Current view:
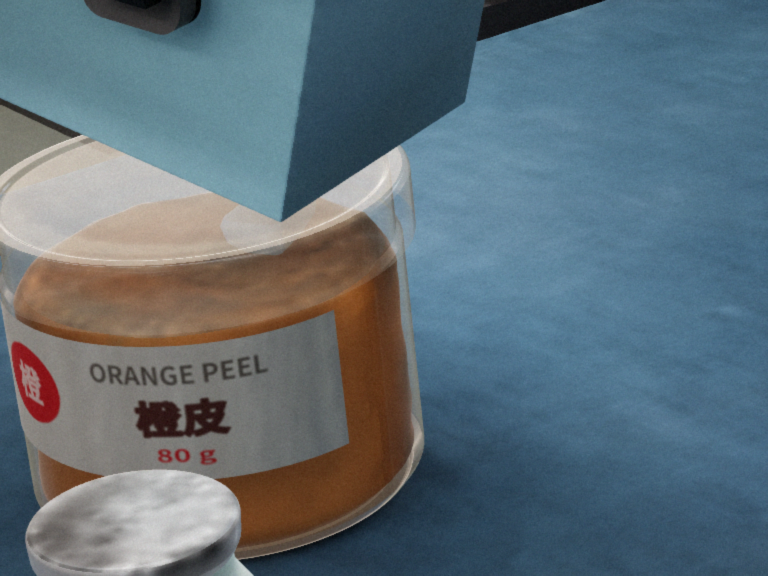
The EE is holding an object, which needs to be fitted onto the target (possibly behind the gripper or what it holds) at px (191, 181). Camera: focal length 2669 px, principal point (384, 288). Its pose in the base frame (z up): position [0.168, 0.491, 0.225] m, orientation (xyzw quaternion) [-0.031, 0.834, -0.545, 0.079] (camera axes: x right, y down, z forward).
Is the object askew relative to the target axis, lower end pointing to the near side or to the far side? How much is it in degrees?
far side, 9 degrees
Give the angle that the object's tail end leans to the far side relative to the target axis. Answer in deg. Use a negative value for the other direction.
-9
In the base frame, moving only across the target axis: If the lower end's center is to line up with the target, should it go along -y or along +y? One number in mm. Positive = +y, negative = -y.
15.7
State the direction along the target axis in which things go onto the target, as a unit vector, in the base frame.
[0.00, 0.00, -1.00]
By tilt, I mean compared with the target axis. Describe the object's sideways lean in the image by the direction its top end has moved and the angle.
Right, 14°
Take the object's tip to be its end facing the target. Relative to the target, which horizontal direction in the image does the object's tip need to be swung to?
Right
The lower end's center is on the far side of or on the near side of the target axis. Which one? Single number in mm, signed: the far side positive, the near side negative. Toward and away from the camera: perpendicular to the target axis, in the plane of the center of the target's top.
13.8
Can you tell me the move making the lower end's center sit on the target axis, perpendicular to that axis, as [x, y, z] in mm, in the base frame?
[6.1, 15.7, 0.0]
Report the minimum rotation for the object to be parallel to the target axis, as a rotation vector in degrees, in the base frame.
[5, 15, 0]
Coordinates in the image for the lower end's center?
(230, 97)
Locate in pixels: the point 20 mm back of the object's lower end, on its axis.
(242, 6)
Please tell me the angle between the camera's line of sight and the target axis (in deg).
70 degrees
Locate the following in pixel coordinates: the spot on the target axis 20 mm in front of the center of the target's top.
(178, 84)
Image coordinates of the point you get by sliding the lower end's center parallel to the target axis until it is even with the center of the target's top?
(237, 151)
